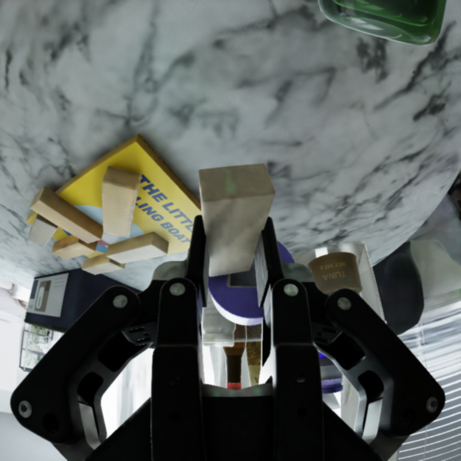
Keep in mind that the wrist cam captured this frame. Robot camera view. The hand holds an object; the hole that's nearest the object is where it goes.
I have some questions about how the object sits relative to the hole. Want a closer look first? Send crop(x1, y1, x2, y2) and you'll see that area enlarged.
crop(120, 140, 300, 320)
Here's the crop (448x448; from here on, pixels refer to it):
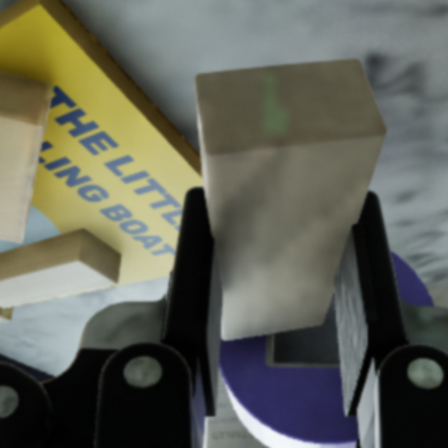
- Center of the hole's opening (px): (328, 330)
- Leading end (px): (267, 306)
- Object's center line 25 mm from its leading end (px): (272, 261)
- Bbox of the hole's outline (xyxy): [271, 296, 385, 363]
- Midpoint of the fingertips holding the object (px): (281, 222)
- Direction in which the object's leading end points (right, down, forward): [-0.05, 0.50, 0.87]
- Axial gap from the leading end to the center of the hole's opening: 1.6 mm
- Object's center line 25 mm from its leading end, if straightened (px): (265, 261)
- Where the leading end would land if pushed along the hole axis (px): (268, 308)

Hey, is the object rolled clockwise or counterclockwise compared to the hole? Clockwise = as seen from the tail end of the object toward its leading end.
Counterclockwise

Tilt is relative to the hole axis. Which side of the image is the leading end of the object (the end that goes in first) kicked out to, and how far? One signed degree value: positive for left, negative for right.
3°

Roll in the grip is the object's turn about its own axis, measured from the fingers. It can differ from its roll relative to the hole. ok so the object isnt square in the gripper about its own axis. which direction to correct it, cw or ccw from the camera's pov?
cw

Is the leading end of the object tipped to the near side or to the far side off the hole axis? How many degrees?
1 degree to the near side

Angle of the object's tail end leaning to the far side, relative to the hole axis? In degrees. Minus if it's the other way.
+1

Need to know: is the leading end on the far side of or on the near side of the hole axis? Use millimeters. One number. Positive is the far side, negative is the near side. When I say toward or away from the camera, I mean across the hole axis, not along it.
+4.5

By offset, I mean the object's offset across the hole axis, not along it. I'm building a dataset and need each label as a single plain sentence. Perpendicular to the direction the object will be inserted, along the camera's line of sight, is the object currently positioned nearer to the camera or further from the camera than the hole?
It is positioned further from the camera.
